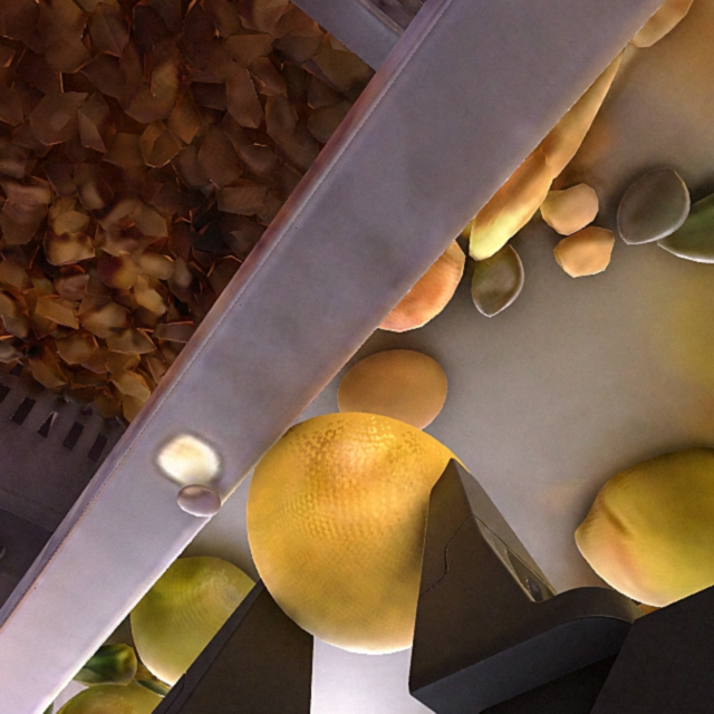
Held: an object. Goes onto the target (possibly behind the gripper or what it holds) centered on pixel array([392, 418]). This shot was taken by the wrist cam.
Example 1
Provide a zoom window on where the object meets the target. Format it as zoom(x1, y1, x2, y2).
zoom(180, 340, 530, 690)
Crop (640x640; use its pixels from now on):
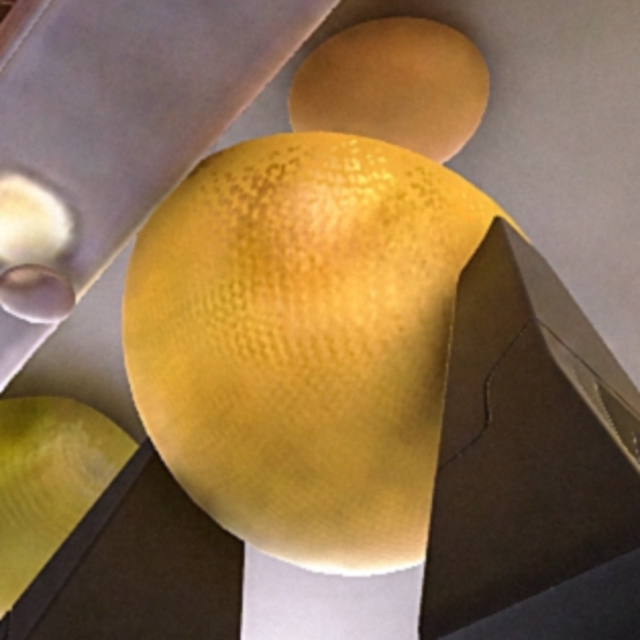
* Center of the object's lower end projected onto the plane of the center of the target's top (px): [340, 161]
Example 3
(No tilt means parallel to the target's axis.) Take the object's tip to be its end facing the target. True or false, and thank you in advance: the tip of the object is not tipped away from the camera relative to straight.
False
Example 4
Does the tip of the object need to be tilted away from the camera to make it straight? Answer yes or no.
no
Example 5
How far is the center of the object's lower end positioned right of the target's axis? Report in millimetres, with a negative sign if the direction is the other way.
-7.5
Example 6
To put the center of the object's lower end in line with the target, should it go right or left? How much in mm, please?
7.5 mm right
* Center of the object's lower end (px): [336, 327]
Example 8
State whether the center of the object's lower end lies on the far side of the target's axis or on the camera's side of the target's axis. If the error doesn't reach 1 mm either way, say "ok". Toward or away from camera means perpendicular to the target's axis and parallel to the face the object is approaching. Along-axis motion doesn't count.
Far side
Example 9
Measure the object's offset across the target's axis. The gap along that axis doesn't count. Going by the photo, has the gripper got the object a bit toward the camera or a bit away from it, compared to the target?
A bit away from the camera, 3.6 mm.
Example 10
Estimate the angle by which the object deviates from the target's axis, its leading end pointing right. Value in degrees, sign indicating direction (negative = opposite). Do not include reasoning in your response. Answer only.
5
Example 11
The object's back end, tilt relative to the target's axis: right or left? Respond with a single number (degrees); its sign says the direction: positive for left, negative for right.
5
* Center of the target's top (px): [389, 143]
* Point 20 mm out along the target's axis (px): [391, 231]
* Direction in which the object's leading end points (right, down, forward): [0.11, -0.46, 0.88]
